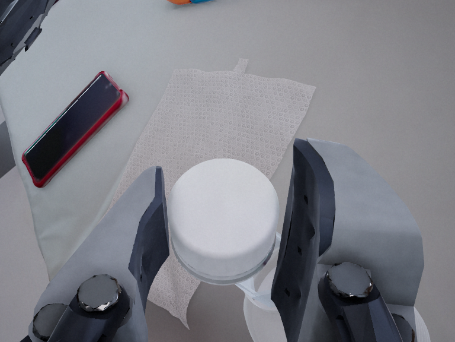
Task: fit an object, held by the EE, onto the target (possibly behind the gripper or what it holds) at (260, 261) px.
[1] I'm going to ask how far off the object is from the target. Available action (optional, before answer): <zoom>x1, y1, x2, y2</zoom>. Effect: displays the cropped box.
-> <zoom>110, 142, 310, 342</zoom>
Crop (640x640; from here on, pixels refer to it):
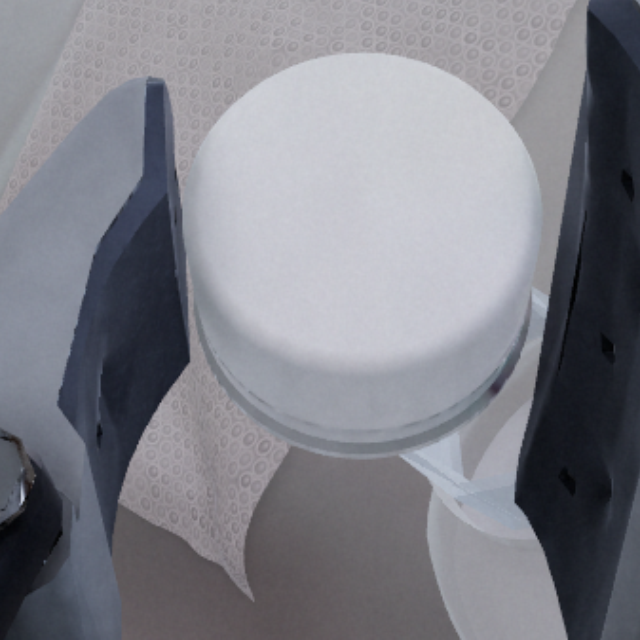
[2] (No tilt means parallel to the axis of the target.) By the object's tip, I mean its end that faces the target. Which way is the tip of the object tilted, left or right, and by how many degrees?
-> Left, 26.1 degrees
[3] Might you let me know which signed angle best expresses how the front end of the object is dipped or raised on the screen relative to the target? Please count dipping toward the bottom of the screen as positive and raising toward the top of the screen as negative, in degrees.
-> +1.7°
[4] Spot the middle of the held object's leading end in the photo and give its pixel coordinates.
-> (362, 293)
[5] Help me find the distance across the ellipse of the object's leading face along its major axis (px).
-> 336
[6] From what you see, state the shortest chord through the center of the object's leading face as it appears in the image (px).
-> 311
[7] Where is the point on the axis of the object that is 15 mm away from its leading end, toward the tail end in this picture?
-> (361, 226)
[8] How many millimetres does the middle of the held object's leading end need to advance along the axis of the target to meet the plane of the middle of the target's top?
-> 30.2 mm
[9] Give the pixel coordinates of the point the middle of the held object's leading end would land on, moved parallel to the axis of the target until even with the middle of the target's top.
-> (483, 381)
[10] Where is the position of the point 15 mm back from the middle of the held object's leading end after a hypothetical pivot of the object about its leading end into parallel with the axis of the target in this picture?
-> (286, 238)
